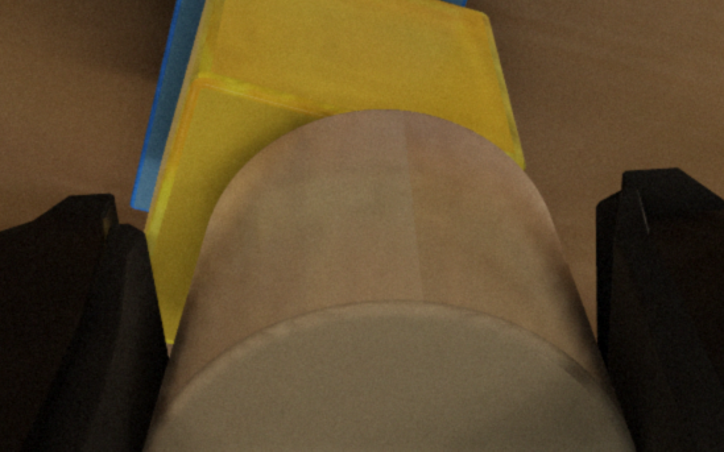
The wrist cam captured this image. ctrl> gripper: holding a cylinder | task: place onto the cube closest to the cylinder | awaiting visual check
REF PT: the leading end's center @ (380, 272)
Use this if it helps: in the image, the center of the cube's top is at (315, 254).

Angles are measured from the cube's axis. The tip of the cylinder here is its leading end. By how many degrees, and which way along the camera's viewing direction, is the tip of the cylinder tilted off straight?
10.8° away from the camera
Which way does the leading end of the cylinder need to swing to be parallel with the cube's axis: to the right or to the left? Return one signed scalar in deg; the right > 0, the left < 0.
-0.9
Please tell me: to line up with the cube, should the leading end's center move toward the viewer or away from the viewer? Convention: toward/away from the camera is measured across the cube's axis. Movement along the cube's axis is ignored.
Away
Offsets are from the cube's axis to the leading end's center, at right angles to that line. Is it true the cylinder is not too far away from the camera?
Yes
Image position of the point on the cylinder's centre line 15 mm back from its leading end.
(385, 376)
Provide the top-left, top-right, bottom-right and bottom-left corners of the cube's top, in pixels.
(189, 70), (535, 163), (415, 401), (115, 337)
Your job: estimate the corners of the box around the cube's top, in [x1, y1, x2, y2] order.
[115, 70, 535, 401]
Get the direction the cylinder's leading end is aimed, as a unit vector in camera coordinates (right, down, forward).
[-0.03, -0.37, 0.93]
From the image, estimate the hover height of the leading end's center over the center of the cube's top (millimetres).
4
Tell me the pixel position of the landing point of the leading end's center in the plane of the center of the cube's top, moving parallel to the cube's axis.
(379, 244)
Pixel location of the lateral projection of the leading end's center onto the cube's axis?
(314, 283)
